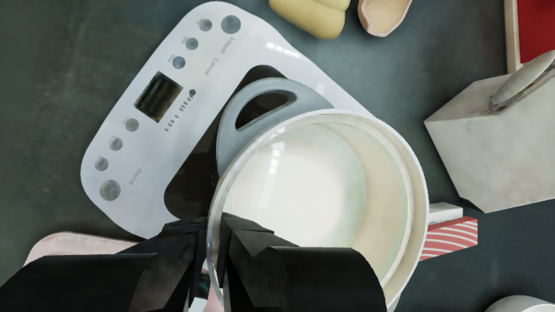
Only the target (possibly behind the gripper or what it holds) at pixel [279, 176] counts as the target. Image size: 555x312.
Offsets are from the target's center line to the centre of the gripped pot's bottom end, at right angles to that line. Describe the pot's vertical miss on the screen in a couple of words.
Too far down

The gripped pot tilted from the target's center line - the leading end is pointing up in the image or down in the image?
Up

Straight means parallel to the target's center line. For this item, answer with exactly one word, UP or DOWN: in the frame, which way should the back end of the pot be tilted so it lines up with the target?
UP

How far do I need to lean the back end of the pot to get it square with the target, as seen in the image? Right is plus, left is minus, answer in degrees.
-3°

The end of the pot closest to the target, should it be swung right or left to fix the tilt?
It should be swung right.

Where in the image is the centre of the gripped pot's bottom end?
(291, 199)

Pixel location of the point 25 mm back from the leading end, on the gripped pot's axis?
(306, 211)

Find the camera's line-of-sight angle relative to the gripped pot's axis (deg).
27

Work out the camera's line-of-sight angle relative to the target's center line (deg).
18

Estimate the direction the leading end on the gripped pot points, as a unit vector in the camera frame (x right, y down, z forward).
[-0.30, -0.11, 0.95]

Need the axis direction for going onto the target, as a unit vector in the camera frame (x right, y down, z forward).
[-0.25, -0.09, 0.97]

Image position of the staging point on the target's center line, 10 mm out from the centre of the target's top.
(283, 179)

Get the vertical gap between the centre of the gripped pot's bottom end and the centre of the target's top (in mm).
4

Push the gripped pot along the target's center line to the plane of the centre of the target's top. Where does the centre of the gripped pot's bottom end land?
(289, 197)
